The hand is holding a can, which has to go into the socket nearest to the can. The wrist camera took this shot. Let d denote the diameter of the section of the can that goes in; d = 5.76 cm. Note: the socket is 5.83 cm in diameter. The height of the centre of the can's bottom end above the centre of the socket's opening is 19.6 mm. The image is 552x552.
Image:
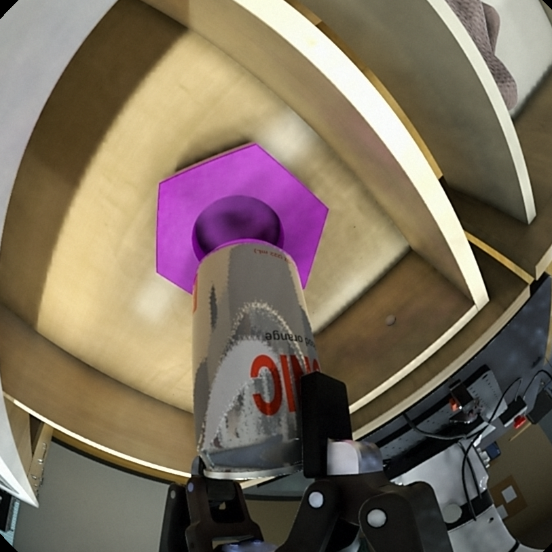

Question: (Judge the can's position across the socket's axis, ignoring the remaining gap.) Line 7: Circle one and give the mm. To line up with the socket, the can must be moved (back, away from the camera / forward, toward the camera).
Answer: Forward, toward the camera, 8.1 mm

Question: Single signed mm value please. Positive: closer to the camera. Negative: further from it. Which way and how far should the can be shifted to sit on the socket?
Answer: 8.1

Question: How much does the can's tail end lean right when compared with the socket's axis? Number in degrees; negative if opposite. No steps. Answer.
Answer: 1

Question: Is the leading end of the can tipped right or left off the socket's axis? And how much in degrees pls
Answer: left, 1 degree

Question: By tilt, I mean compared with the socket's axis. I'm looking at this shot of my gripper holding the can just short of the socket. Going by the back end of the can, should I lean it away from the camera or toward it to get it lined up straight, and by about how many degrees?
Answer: Toward the camera, 22°

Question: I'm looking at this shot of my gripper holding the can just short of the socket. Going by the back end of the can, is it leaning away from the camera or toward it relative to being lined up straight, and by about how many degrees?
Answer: Away from the camera, 22°

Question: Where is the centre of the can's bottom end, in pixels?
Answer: (244,266)

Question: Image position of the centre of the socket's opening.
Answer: (238,240)

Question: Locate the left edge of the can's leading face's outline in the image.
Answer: (203,269)

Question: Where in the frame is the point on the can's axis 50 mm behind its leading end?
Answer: (253,349)

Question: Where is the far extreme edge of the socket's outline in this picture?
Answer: (240,280)

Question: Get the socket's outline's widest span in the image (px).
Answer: 92 px

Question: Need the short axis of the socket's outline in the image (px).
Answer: 85 px

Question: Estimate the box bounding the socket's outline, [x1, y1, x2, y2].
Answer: [191, 195, 284, 280]

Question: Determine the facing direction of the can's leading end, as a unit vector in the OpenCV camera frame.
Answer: [-0.15, -0.80, 0.58]

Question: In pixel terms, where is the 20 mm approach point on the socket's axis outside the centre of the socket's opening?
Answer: (238,254)

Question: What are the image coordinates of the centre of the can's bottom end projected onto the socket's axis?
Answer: (238,254)

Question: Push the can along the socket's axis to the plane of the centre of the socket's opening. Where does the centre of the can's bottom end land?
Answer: (243,252)

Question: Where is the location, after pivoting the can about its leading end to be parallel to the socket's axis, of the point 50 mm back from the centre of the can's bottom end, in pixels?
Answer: (249,325)
